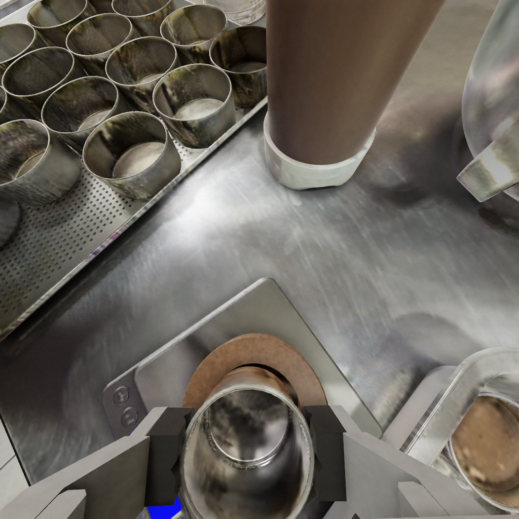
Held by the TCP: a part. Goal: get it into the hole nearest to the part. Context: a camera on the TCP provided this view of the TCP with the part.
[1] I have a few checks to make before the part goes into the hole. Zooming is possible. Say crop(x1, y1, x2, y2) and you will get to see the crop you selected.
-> crop(130, 269, 380, 519)
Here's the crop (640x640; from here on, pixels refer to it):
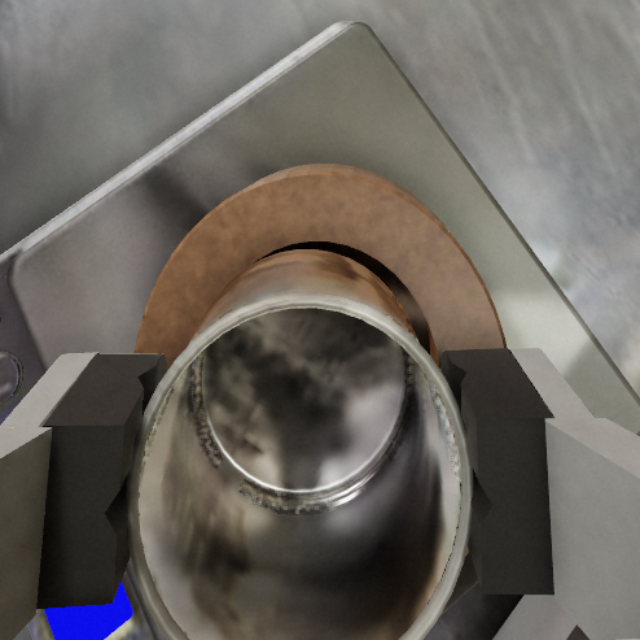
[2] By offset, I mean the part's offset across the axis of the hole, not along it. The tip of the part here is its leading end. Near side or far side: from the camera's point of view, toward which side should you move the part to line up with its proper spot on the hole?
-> Far side
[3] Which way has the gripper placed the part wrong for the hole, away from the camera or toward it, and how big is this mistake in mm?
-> Toward the camera, 2 mm.
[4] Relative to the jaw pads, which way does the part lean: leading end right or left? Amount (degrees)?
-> 0°
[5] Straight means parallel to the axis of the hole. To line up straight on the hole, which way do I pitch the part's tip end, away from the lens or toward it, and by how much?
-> Away from the lens, 5°
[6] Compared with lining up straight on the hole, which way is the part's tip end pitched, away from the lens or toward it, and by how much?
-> Toward the lens, 5°
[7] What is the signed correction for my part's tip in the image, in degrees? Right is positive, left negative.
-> 7°
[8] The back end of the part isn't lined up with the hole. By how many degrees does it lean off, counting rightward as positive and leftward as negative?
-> +7°
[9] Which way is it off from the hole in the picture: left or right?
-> Left
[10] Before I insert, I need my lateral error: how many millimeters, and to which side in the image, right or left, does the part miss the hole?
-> 2 mm, left
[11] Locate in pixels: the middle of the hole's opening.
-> (317, 377)
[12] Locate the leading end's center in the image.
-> (304, 369)
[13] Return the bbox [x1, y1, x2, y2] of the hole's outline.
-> [197, 241, 441, 533]
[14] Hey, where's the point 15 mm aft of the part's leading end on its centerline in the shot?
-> (302, 435)
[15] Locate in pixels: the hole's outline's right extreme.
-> (440, 413)
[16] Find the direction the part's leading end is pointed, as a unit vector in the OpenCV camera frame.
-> [-0.04, 0.18, 0.98]
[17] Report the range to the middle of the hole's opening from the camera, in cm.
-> 11.1 cm
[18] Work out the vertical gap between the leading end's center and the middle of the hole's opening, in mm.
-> 3
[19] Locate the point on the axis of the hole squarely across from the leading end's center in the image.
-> (315, 387)
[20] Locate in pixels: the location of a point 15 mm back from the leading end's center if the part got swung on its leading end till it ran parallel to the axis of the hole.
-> (292, 421)
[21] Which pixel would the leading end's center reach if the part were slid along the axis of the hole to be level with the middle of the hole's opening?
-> (306, 360)
